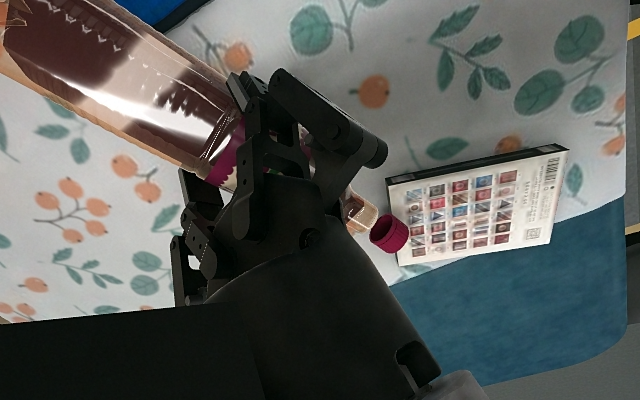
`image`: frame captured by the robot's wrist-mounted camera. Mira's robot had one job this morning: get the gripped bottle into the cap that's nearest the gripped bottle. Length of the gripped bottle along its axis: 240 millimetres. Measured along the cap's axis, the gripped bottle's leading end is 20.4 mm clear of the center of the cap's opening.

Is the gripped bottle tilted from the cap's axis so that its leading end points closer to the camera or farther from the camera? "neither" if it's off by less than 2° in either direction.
Farther
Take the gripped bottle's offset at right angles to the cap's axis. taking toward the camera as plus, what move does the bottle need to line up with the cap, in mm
-8.7 mm
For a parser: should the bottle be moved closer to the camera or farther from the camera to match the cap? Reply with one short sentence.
It should be moved farther from the camera.
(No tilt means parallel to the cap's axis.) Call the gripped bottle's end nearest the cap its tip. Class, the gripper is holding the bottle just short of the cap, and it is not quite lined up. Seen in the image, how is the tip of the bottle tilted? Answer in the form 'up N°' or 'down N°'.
up 4°
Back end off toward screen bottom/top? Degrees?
Toward screen bottom, 4°
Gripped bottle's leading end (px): [367, 219]
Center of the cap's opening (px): [381, 228]
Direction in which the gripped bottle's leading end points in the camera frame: [0.79, 0.45, 0.41]
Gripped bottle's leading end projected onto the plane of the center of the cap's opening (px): [385, 231]
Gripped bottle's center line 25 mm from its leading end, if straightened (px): [343, 203]
